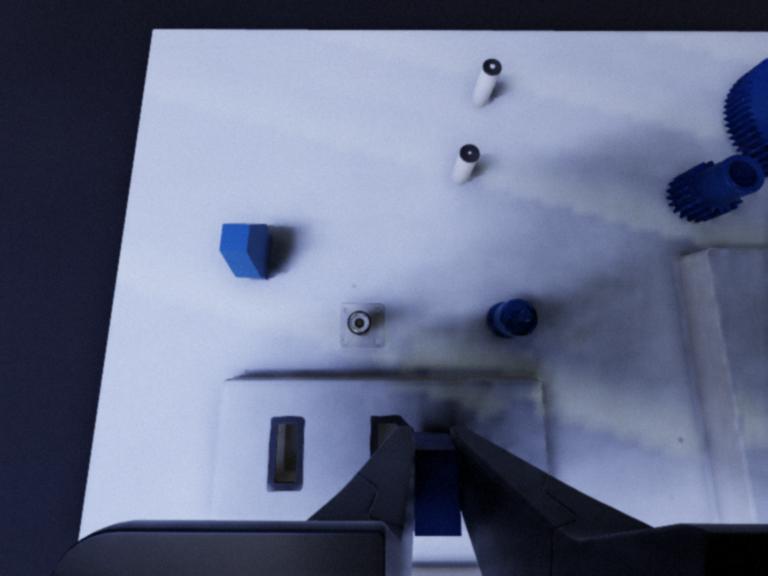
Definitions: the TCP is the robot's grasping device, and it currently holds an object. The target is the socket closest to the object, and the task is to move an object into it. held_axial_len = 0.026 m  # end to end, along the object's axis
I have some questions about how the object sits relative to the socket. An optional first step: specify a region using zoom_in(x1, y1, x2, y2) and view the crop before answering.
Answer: zoom_in(340, 380, 520, 560)
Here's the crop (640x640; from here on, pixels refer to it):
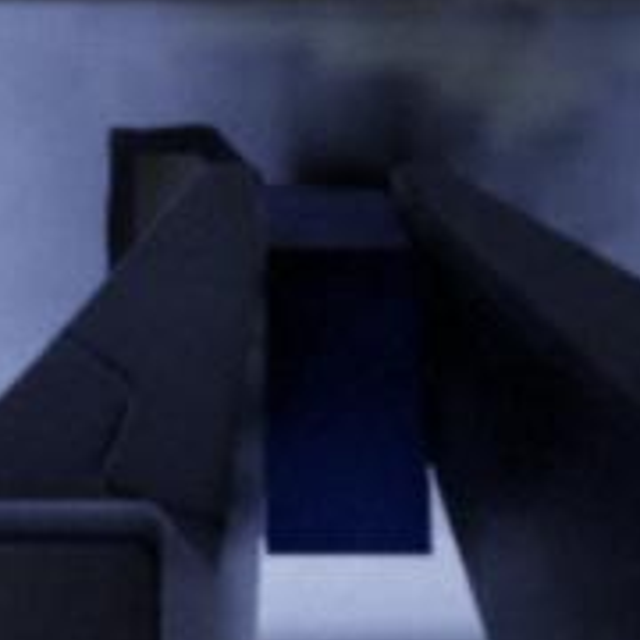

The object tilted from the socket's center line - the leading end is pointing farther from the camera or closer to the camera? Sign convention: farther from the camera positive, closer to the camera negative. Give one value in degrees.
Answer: -1

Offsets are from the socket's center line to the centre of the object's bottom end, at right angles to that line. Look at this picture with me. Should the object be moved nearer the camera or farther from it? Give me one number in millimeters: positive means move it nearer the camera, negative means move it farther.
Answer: +4.0 mm
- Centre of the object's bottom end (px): (302, 276)
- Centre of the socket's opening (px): (185, 252)
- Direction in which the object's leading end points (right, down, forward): [0.00, 0.16, 0.99]
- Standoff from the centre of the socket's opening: 2.5 mm
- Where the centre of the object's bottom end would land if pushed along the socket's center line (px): (299, 268)
